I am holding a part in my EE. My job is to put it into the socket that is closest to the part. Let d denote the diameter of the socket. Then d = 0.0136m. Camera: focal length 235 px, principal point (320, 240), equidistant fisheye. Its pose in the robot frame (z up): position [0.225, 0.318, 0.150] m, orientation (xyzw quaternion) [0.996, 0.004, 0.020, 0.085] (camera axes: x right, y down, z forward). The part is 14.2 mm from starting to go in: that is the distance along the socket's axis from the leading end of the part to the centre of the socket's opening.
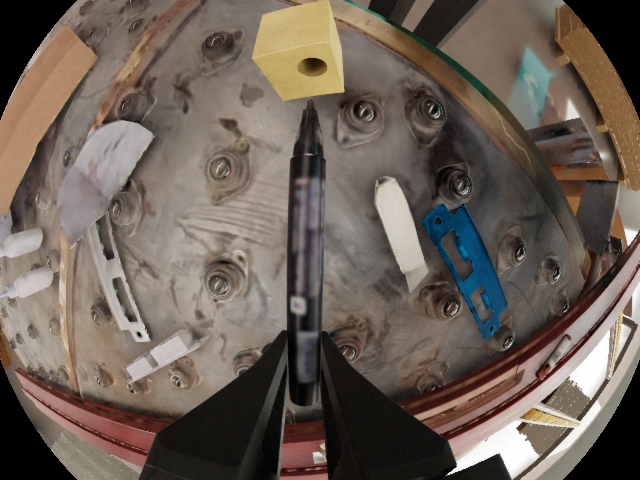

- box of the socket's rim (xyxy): [297, 57, 327, 76]
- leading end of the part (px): (310, 99)
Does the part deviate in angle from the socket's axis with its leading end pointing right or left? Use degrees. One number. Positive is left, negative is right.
-1
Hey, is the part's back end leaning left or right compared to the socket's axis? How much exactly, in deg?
left, 1°
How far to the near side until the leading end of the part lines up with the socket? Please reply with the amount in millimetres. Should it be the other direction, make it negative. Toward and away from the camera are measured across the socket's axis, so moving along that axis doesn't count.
7.3
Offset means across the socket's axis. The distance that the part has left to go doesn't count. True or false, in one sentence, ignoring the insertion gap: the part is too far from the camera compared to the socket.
True, it is too far from the camera.
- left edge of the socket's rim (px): (297, 67)
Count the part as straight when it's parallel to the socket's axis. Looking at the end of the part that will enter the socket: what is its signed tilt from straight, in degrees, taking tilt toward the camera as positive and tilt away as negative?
3°
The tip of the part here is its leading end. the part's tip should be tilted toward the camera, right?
no
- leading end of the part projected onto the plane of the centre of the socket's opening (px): (311, 77)
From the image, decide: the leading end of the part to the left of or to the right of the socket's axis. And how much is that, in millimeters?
left, 0.4 mm
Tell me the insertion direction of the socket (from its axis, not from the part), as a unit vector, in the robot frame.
[0.00, 0.98, -0.20]
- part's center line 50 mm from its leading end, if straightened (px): (308, 205)
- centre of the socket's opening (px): (312, 67)
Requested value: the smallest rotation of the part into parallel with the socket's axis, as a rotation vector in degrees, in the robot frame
[-3, 0, 1]
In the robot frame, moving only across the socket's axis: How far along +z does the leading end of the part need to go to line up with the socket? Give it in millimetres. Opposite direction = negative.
7.2
